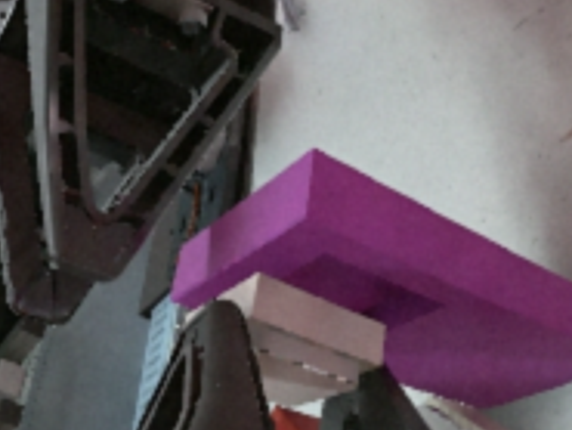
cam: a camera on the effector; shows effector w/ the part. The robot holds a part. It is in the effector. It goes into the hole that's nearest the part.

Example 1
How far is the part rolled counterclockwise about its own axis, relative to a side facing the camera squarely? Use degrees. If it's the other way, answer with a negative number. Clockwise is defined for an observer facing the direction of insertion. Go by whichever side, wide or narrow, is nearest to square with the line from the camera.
-30

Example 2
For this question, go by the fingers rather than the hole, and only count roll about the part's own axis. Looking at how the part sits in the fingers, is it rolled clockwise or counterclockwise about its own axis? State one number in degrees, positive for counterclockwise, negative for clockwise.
-1

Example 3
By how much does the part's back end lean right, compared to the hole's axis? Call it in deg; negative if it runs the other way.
-2

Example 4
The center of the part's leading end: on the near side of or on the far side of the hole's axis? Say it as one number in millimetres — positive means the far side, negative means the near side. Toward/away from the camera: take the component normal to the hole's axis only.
0.9

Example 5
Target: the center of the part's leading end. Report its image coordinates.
(282, 320)

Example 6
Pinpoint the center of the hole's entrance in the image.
(339, 305)

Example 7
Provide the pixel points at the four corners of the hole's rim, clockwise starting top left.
(236, 302), (325, 253), (447, 305), (350, 346)

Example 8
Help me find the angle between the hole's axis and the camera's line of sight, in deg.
65 deg

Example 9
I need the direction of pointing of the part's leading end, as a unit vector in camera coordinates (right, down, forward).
[0.14, -0.71, 0.69]

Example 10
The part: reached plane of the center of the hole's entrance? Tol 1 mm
No

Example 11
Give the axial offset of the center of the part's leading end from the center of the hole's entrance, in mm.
4.7 mm

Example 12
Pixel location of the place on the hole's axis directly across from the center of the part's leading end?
(337, 325)

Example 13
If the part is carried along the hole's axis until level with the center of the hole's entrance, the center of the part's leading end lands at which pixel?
(285, 301)
